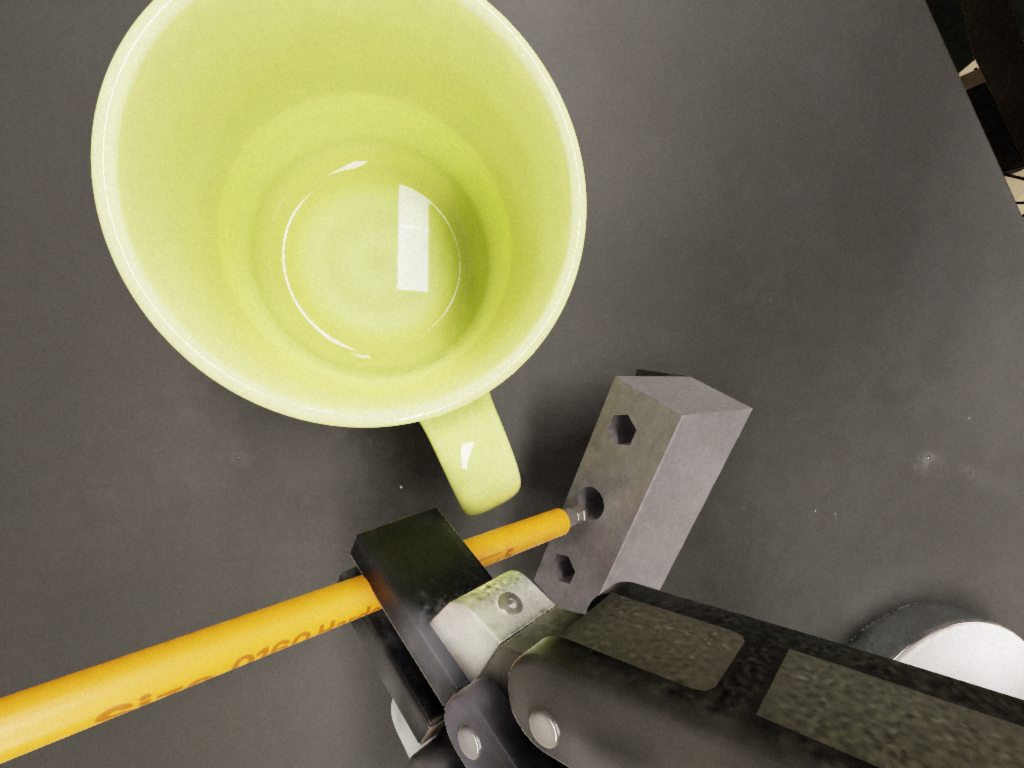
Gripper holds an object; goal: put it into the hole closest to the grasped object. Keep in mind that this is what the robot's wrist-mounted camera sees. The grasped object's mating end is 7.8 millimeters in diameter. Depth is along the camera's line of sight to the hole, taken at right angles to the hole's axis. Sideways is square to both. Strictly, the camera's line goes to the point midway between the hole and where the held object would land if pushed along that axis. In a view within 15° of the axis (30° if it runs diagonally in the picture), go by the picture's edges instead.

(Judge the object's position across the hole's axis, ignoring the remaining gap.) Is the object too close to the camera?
No.
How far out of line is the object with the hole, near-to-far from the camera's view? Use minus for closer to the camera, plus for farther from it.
+3.6 mm
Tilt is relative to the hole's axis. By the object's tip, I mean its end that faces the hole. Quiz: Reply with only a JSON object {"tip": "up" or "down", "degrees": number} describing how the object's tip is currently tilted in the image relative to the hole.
{"tip": "up", "degrees": 3.0}
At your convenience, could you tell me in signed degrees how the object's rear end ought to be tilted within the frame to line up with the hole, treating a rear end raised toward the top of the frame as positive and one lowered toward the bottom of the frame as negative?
+3.0°
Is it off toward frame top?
No
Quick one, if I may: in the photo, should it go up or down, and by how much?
Up, 2.1 mm
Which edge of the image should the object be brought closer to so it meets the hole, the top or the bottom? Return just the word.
top
